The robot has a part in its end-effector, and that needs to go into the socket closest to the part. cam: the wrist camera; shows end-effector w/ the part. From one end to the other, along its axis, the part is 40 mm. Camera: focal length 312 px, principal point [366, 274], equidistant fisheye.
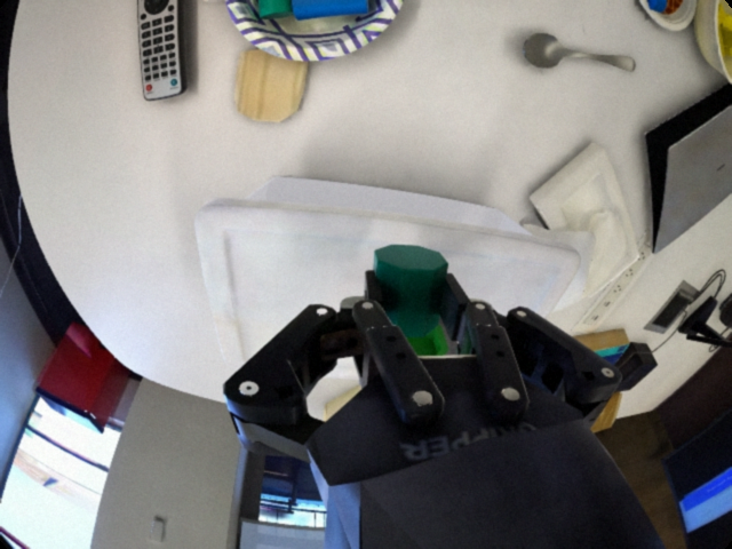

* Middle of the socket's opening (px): [407, 340]
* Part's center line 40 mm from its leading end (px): [411, 255]
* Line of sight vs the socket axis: 39°
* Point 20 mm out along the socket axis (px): [409, 318]
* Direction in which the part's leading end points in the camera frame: [-0.05, 0.91, 0.41]
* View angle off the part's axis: 58°
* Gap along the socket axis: 14.6 mm
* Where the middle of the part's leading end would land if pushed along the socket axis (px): [402, 335]

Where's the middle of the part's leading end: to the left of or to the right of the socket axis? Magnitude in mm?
Left, 3.5 mm

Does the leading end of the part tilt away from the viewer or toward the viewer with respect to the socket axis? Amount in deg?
Toward, 15°

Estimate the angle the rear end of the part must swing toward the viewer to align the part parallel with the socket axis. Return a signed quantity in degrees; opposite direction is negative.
15

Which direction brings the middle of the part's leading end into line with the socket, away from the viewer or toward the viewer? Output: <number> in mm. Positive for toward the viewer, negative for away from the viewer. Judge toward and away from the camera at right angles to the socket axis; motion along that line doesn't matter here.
3.8

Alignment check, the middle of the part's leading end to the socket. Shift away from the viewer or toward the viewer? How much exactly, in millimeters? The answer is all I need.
Toward, 3.8 mm

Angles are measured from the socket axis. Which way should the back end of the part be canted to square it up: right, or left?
It should be canted left.

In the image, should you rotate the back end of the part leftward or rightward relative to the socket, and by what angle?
Leftward, 2°
